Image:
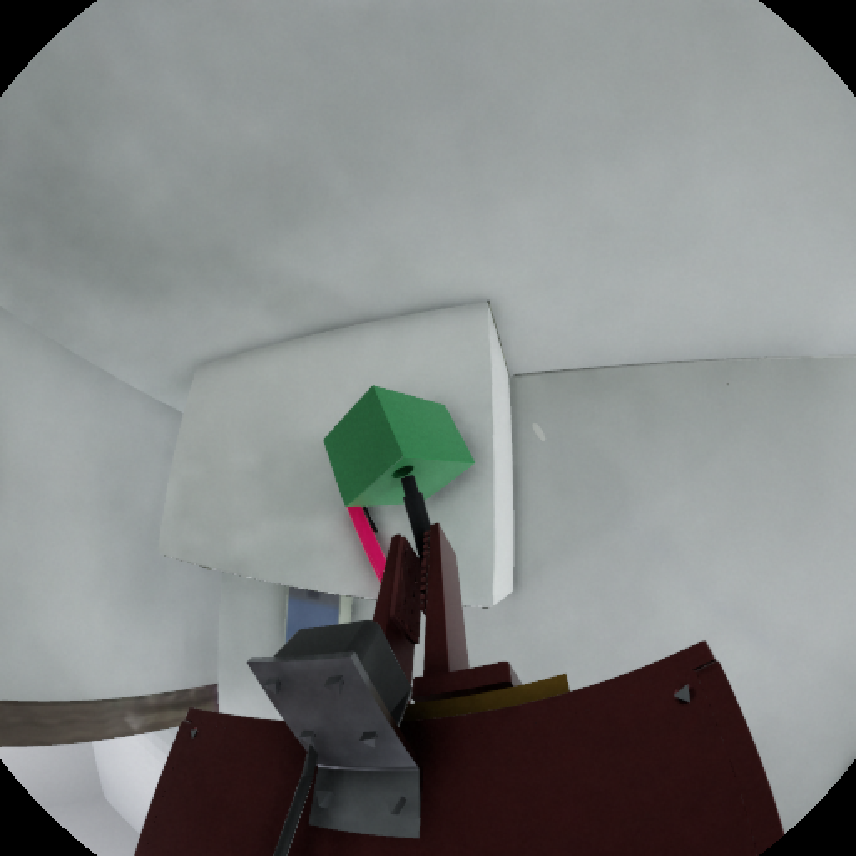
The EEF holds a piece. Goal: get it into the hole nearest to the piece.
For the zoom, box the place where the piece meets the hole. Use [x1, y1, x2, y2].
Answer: [340, 410, 510, 580]
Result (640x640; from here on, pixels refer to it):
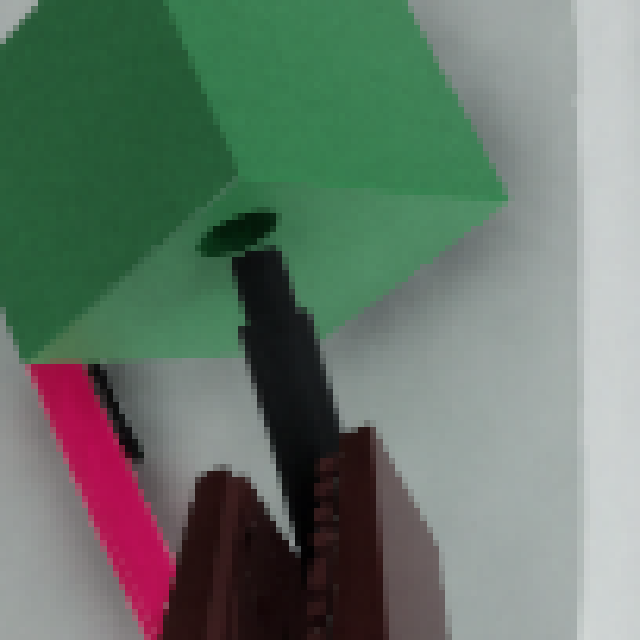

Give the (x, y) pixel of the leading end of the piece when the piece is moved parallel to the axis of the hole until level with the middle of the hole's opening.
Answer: (247, 237)

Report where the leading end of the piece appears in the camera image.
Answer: (256, 257)

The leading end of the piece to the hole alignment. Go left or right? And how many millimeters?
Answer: left, 1.0 mm

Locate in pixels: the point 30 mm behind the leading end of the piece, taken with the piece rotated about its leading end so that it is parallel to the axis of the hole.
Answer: (349, 468)

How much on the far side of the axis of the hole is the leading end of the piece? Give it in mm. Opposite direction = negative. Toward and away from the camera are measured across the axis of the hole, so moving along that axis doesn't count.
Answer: 2.1

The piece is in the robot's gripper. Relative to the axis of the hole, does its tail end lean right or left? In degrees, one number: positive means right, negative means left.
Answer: -8

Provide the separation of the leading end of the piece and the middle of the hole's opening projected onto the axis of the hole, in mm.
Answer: 3.1 mm

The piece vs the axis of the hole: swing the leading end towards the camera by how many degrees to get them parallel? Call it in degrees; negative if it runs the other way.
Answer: -3

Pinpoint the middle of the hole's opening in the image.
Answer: (238, 234)
